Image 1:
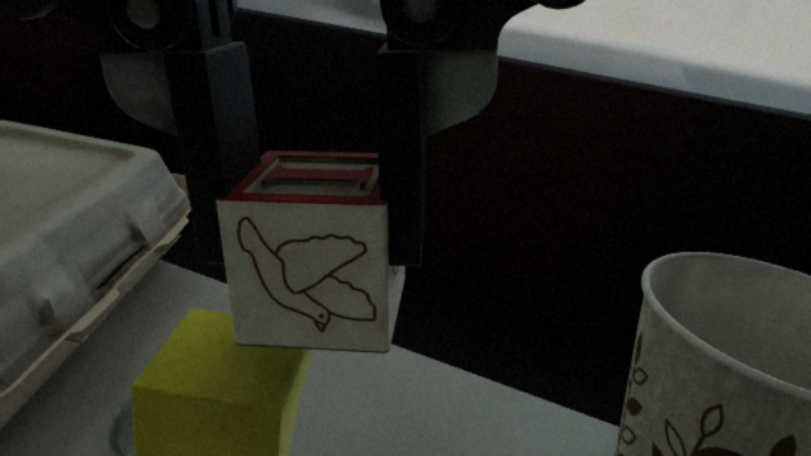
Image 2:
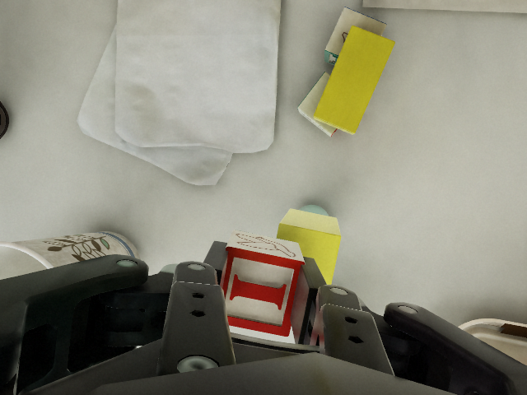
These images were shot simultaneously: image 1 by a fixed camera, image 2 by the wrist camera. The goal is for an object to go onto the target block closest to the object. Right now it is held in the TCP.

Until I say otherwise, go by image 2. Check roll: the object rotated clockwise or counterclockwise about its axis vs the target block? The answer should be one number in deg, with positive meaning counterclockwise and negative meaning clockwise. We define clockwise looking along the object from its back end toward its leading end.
-1

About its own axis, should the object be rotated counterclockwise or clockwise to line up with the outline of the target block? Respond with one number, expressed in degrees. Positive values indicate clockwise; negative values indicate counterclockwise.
-1

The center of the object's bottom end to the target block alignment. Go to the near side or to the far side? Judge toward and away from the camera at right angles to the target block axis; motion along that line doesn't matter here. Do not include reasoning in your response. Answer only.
Near side

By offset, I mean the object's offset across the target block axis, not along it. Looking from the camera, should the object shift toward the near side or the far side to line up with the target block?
Near side

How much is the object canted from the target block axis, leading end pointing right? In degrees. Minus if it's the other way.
-8

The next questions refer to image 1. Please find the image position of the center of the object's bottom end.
(327, 308)

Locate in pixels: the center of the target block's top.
(231, 353)

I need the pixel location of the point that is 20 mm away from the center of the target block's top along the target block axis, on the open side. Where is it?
(233, 270)

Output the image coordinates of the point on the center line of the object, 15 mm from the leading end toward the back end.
(323, 244)

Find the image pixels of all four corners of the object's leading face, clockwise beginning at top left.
(279, 273), (405, 278), (389, 353), (233, 345)

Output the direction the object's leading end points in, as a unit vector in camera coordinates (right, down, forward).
[0.01, 0.92, 0.40]

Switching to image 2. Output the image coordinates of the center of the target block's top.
(303, 259)

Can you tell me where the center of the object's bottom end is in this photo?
(259, 268)

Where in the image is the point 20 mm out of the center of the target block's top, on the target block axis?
(301, 271)

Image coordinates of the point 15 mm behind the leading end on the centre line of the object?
(258, 279)

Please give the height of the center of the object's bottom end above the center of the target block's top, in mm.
11

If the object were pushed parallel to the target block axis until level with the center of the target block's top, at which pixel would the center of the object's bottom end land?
(262, 261)

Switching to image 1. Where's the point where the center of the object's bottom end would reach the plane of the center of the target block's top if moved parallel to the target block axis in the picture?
(323, 352)

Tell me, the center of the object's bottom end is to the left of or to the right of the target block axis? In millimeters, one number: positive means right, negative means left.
19

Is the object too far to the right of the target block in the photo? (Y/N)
Y
